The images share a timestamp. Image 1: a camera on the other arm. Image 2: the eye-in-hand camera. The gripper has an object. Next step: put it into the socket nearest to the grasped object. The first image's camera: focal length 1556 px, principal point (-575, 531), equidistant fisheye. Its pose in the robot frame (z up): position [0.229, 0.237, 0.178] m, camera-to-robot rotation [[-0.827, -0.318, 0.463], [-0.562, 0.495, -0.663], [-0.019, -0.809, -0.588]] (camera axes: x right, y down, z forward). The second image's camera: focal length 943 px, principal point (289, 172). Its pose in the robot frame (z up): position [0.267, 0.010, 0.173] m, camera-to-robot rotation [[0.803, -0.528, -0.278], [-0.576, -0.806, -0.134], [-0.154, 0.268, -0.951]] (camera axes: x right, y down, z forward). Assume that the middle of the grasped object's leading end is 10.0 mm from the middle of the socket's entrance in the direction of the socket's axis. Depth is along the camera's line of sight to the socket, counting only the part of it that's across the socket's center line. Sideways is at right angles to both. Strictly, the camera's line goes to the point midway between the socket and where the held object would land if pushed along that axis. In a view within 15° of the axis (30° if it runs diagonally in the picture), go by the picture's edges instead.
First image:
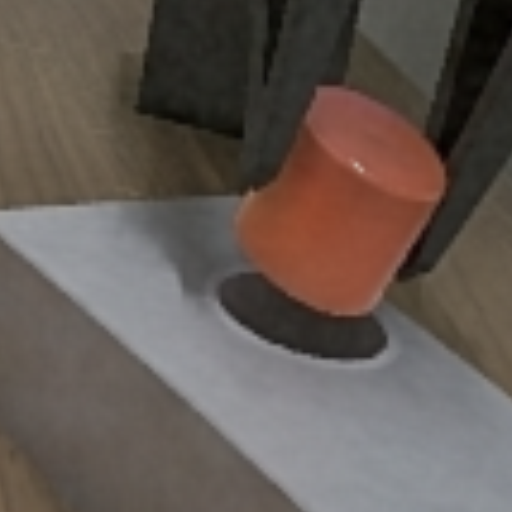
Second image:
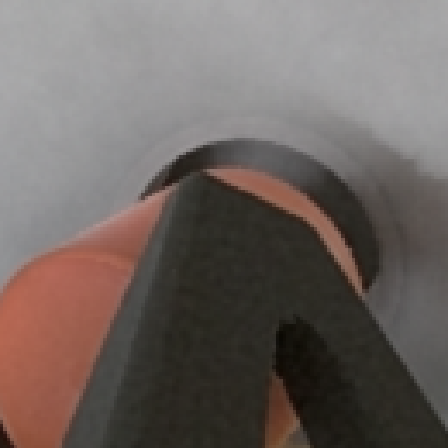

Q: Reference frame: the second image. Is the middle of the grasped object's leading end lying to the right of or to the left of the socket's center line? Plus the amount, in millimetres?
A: Right, 0.9 mm
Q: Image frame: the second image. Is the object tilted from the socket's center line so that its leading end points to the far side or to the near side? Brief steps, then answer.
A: Leading end at (246, 290)
10 mm back along its center line: (196, 328)
If it were straight, that would be at (225, 330)
The difference has a component of 13.8 px to the far side
At about 9.22 px/mm, that's 13.8 / 9.22 = 1.5 mm
Its back end leans asin(1.5 / 10) = 9° that way, so its leading end points to the near side
Final answer: Near side
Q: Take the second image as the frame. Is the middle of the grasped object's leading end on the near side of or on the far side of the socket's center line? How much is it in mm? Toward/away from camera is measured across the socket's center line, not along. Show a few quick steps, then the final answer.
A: The second image: leading end at (246, 290), socket at (250, 264)
The first image: leading end at (307, 256), socket at (302, 314)
Let g be the gap along the axis, d the offset away from the second image's camera, and s the offset to the right in the second image
s ≈ 0.9 mm
In the second image it looks 2.6 mm out along the axis: 0.41 g + 0.91 d - 0.01 s = 2.6
In the first image it looks 9.2 mm out along the axis: 0.92 g + 0.19 d + 0.35 s = 9.2
Solving: g = 10.0 mm, d = -1.6 mm
Final answer: Near side, 1.6 mm
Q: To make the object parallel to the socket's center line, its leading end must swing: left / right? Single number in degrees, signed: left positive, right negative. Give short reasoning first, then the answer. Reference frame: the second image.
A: Leading end at (246, 290)
10 mm back along its center line: (196, 328)
If it were straight, that would be at (225, 330)
The difference has a component of 26.6 px left
At about 10.32 px/mm, that's 26.6 / 10.32 = 2.6 mm
Its back end leans asin(2.6 / 10) = 15° that way, so its leading end points right
Final answer: +15
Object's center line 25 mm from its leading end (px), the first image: (377, 139)
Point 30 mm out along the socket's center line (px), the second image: (183, 389)
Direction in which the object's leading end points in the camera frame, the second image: [0.44, -0.26, 0.86]
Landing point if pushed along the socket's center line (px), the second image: (263, 257)
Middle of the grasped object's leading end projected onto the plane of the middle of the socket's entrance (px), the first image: (292, 311)
